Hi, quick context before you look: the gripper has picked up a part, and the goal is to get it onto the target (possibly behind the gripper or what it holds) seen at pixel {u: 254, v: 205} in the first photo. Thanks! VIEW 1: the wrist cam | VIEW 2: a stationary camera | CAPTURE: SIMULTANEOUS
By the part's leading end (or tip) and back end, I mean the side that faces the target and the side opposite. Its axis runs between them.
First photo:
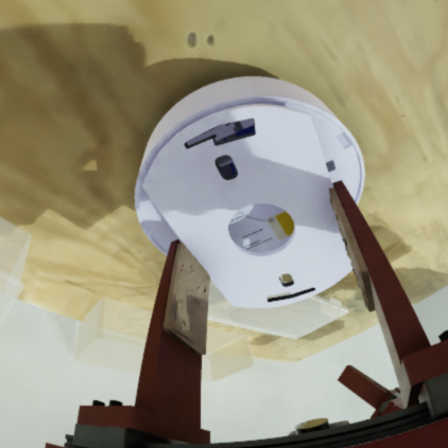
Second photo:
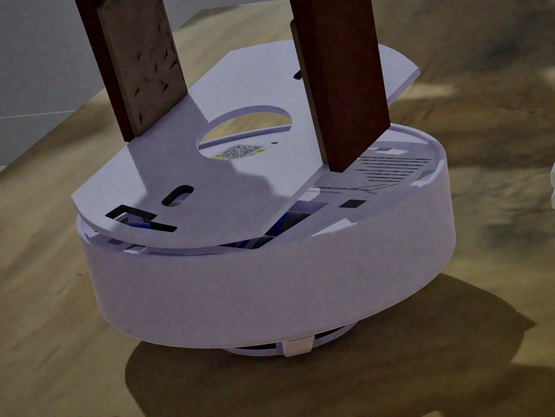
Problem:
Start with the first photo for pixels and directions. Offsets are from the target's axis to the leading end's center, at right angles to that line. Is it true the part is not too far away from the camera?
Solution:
Yes
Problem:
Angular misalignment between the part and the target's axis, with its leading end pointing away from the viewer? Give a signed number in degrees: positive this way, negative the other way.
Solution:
+11
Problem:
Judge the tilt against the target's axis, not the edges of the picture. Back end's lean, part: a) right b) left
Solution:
b
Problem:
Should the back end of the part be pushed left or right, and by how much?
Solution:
Right, 7°
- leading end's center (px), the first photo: (260, 228)
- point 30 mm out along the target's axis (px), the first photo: (268, 264)
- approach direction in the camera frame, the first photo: [-0.23, -0.77, 0.60]
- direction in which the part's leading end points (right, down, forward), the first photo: [-0.08, -0.66, 0.75]
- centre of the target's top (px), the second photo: (261, 188)
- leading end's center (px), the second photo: (248, 138)
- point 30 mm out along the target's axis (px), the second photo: (239, 78)
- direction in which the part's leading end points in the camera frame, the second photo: [0.24, 0.81, 0.53]
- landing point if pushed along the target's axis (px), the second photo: (258, 189)
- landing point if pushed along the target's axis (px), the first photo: (254, 204)
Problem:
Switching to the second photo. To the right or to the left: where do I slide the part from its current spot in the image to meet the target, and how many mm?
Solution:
To the right, 0.8 mm
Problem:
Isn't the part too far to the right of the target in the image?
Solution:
No
